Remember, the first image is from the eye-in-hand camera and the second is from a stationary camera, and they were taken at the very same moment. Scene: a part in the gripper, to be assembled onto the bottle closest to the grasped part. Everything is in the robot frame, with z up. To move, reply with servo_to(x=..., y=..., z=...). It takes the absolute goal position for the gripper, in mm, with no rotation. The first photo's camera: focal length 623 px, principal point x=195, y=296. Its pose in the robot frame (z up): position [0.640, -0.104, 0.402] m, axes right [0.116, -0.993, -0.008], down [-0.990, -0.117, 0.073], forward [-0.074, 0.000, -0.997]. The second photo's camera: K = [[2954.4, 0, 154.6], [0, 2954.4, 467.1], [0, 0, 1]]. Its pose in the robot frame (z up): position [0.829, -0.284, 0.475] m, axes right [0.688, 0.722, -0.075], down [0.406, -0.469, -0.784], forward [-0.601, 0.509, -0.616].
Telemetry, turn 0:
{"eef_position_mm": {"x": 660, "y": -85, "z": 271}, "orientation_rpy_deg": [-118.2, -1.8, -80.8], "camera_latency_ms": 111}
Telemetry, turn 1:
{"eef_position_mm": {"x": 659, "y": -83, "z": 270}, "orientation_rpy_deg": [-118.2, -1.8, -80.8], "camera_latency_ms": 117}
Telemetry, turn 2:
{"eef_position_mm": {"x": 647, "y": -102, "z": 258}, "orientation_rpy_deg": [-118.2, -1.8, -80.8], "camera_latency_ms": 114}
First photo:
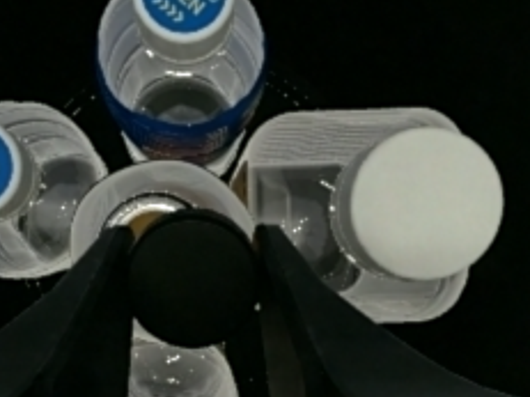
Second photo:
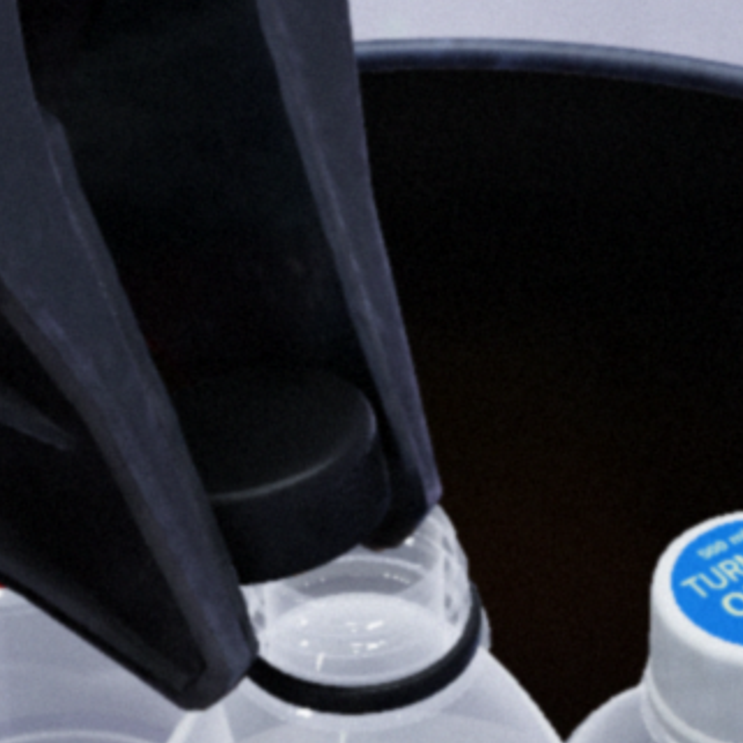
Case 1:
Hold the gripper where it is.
servo_to(x=647, y=-102, z=258)
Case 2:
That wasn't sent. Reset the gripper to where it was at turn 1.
servo_to(x=659, y=-83, z=270)
